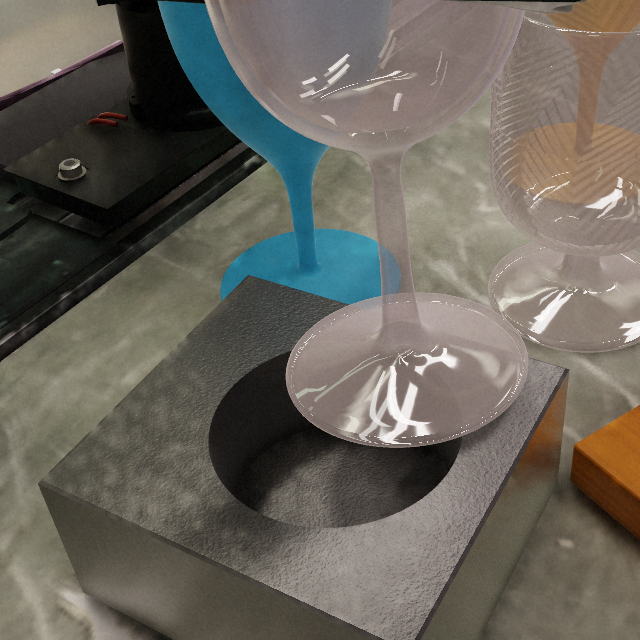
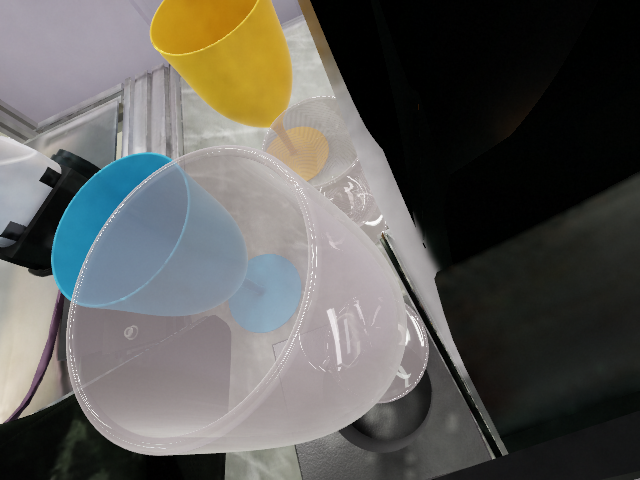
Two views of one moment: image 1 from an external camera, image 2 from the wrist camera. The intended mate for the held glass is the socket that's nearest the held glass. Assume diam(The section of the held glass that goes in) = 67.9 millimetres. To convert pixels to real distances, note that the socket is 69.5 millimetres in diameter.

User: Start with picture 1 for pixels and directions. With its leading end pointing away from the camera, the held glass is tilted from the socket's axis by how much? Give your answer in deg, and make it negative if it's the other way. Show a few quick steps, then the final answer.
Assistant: If it were straight, the held glass would be seen about 48° from end-on
It's seen about 52° from end-on
Its back end leans 52 - 48 = 4° further from the camera, so its leading end points nearer to the camera
Answer: -4

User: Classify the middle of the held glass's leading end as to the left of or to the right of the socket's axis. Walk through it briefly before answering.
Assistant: Leading end at (405, 367), socket at (334, 425)
Gap along the axis ≈ 4.9 mm
Pushed straight in, it lands at (406, 379)
Its miss has a component of 74.7 px to the right
Scale that way ≈ 3.58 px/mm
Offset = 74.7 / 3.58 = 20.9 mm
Answer: right

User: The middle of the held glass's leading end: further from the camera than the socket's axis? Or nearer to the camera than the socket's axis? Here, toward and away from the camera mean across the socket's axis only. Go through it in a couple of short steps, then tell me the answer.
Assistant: Leading end at (405, 367), socket at (334, 425)
Gap along the axis ≈ 4.9 mm
Pushed straight in, it lands at (406, 379)
Its miss has a component of 40.7 px further from the camera
Scale that way ≈ 2.51 px/mm
Offset = 40.7 / 2.51 = 16.2 mm
Answer: further

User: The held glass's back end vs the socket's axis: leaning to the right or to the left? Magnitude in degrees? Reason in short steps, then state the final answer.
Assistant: Leading end at (405, 367)
50 mm back along its center line: (390, 211)
If it were straight, that would be at (399, 218)
The difference has a component of 8.1 px to the left
At about 3.99 px/mm, that's 8.1 / 3.99 = 2.0 mm
Its back end leans asin(2.0 / 50) = 2° that way, so its leading end points to the right
Answer: 2° left
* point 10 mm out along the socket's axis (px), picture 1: (331, 399)
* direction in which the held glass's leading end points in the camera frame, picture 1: [0.13, 0.81, 0.57]
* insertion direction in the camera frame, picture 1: [0.09, 0.77, 0.63]
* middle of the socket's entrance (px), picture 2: (374, 388)
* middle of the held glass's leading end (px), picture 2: (374, 344)
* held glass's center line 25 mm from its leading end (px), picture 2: (364, 341)
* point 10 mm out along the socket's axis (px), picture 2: (372, 389)
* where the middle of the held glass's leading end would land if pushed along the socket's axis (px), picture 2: (375, 345)
